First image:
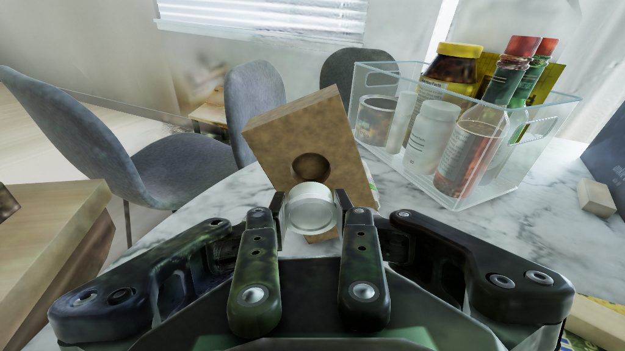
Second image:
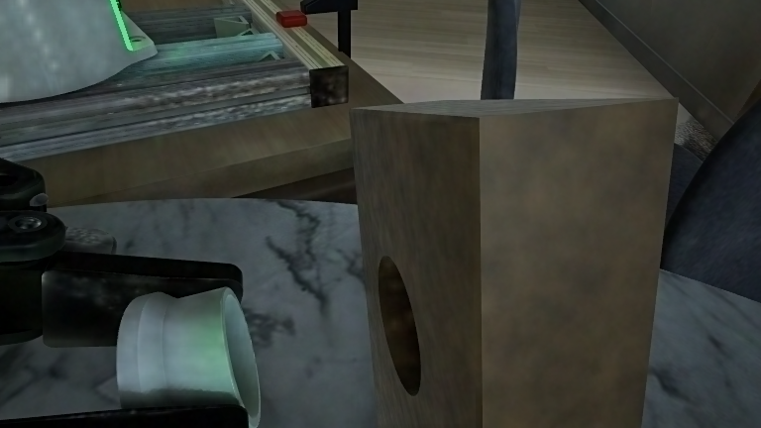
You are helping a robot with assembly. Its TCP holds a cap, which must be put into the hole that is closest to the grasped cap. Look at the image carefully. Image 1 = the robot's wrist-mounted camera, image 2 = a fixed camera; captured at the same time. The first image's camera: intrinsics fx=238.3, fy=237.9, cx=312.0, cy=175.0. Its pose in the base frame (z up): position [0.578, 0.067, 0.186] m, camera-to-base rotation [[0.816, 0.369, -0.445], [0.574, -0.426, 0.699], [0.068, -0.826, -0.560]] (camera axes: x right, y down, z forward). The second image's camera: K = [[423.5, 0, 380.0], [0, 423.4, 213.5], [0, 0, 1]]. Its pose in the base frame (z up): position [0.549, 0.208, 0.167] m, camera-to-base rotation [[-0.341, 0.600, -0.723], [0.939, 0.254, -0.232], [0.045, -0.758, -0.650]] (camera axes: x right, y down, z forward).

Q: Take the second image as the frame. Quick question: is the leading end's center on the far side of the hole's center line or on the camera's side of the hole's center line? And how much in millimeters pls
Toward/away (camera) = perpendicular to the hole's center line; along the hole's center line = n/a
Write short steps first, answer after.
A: The second image: leading end at [243, 354], hole at [396, 323]
The first image: leading end at [310, 197], hole at [310, 170]
Let g be the gap along the axis, d the offset away from the second image's camera, and s the offset downward in the second image
s ≈ -0.3 mm
In the second image it looks 32.4 mm out along the axis: 0.97 g + 0.22 d = 32.4
In the first image it looks -0.5 mm across the axis (right is positive): -0.6 d + 0.8 s = -0.5
Solving: g = 33.3 mm, d = 0.4 mm
=> 0.4 mm to the far side
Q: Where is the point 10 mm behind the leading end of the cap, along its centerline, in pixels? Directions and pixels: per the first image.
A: [310, 209]
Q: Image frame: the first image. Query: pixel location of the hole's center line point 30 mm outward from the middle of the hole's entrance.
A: [310, 194]
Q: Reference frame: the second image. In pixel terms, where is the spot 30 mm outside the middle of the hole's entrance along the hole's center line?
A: [259, 352]
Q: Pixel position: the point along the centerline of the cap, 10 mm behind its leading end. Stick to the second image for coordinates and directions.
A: [192, 369]
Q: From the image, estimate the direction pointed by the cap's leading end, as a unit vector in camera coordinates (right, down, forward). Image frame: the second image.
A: [0.95, -0.24, 0.19]
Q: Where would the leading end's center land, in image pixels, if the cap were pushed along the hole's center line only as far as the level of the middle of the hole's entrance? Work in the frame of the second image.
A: [395, 321]
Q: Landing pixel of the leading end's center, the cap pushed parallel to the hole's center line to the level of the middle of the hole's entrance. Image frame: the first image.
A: [310, 170]
